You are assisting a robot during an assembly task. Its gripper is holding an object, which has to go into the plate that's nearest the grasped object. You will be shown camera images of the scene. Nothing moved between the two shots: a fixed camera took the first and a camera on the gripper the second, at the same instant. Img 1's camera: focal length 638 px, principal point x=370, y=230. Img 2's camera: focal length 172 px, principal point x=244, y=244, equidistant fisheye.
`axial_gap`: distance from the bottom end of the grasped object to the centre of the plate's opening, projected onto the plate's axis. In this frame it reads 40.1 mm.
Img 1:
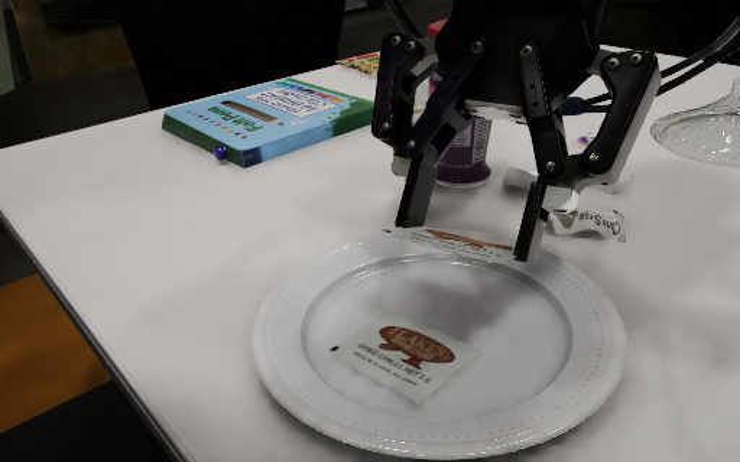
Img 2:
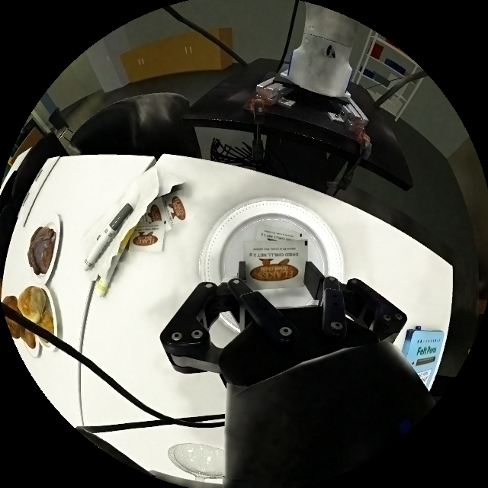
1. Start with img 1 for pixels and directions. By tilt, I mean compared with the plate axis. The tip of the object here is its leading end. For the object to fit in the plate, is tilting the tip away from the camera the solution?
Yes
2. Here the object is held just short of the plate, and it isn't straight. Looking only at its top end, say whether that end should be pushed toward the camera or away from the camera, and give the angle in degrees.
Toward the camera, 19°
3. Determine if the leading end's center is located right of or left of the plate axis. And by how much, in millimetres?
12.4 mm right
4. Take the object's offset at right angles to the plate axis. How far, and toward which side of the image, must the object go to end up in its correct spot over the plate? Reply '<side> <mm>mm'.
left 12.4mm
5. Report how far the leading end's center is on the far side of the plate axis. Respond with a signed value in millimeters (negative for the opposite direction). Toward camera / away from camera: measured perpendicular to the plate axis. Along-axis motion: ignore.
2.5
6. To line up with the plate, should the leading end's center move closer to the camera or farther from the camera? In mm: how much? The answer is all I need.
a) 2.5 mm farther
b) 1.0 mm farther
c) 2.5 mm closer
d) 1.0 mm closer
c
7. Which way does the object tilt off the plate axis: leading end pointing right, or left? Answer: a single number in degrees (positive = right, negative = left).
-8
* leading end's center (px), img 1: x=458, y=245
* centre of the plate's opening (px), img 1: x=433, y=313
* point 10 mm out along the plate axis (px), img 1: x=433, y=297
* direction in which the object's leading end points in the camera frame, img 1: [-0.13, 0.97, 0.19]
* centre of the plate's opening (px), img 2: x=277, y=264
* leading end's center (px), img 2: x=276, y=265
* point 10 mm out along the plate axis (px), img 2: x=279, y=263
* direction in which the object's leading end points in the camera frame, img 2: [-0.01, -0.05, 1.00]
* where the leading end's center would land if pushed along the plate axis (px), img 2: x=269, y=271
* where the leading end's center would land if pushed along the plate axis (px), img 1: x=457, y=311
